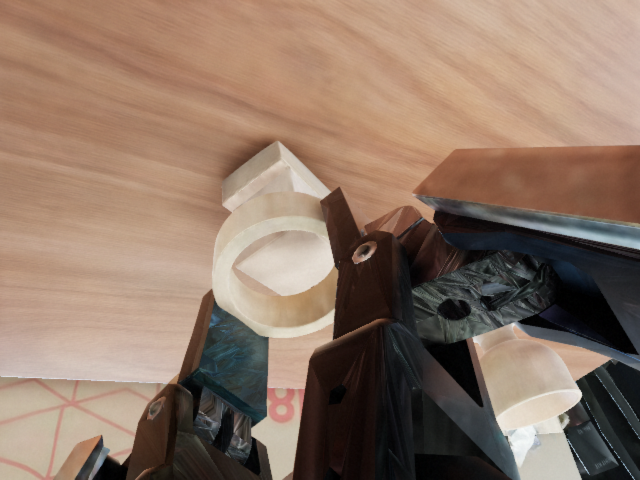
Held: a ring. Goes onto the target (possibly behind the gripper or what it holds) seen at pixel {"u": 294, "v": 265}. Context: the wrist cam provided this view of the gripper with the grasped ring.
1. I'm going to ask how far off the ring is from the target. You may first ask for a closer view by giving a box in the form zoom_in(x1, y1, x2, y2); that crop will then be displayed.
zoom_in(100, 100, 350, 350)
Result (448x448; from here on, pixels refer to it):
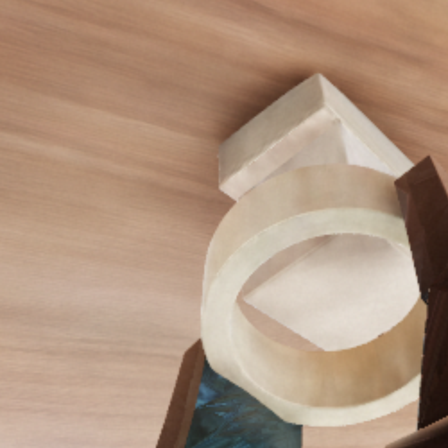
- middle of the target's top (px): (348, 296)
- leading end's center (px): (330, 272)
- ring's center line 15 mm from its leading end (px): (340, 327)
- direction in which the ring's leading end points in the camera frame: [-0.17, -0.52, 0.84]
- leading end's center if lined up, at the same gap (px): (355, 328)
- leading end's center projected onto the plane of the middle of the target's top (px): (324, 240)
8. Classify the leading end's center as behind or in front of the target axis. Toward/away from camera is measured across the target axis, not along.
in front
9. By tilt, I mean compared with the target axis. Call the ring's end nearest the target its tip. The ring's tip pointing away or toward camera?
away
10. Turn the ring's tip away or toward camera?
toward
